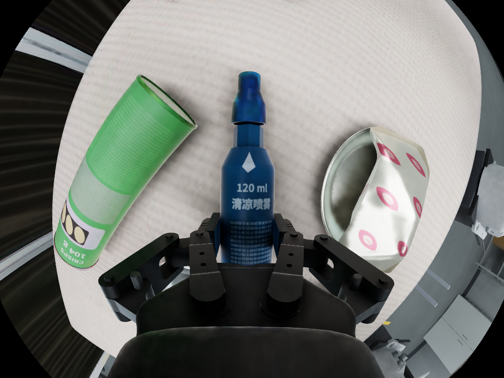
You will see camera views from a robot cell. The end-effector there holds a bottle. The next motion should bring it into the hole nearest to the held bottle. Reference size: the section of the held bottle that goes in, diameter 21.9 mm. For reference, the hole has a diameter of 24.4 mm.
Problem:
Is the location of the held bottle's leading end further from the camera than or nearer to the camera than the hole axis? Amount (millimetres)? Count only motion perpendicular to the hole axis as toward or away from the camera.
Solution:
Can't tell exactly from this view: probably between 18.0 mm nearer and 7.0 mm further. A closer look or another angle would help.

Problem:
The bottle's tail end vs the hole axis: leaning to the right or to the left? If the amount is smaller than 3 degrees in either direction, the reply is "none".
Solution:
none

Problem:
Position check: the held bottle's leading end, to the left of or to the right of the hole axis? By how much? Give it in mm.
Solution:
Right, 0.1 mm

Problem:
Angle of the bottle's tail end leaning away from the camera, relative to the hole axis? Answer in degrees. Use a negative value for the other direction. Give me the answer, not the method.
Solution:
-11
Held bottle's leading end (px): x=248, y=128
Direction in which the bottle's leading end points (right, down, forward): [0.02, -1.00, -0.01]
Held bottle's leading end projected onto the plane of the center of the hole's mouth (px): x=248, y=123
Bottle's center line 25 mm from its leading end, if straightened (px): x=248, y=159
